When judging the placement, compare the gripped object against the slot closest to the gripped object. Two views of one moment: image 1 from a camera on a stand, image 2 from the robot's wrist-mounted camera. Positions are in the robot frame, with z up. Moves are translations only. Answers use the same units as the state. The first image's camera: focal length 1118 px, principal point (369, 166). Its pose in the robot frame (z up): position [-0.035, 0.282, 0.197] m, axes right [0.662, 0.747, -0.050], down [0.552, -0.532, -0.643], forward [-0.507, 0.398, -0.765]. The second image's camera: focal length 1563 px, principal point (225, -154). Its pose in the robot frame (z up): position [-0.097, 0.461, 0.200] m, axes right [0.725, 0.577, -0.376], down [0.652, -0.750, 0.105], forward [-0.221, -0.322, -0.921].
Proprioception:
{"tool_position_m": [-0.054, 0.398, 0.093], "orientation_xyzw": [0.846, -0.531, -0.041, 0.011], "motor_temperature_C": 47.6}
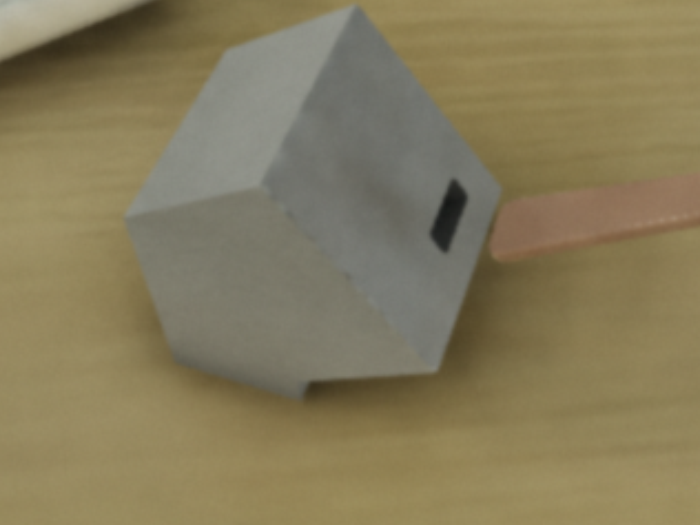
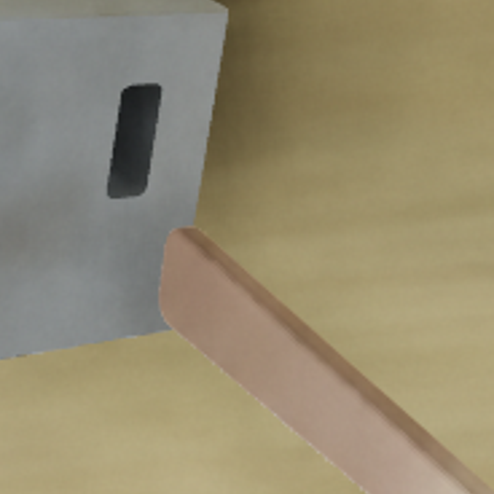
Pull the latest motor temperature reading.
47.6 C

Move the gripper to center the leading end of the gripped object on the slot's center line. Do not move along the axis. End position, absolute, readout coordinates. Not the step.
[-0.057, 0.406, 0.091]

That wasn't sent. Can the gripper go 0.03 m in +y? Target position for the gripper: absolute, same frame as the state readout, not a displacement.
[-0.054, 0.428, 0.093]
